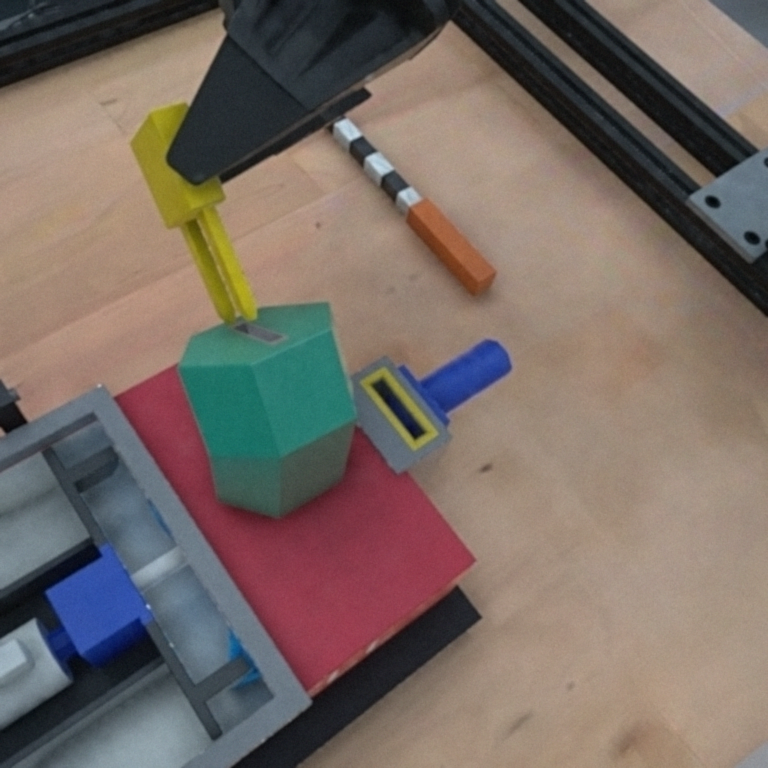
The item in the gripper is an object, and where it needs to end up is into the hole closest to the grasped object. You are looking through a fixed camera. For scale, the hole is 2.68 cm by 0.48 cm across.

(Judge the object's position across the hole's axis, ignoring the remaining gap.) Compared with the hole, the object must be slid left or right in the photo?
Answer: Right

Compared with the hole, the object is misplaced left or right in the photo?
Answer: Left

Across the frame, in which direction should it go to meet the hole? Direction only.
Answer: right

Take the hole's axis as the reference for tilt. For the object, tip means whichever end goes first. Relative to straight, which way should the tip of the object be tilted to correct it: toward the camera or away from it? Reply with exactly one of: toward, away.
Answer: away

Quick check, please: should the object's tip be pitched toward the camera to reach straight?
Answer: No

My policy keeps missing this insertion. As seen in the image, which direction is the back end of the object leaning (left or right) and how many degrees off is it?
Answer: Left, 5 degrees
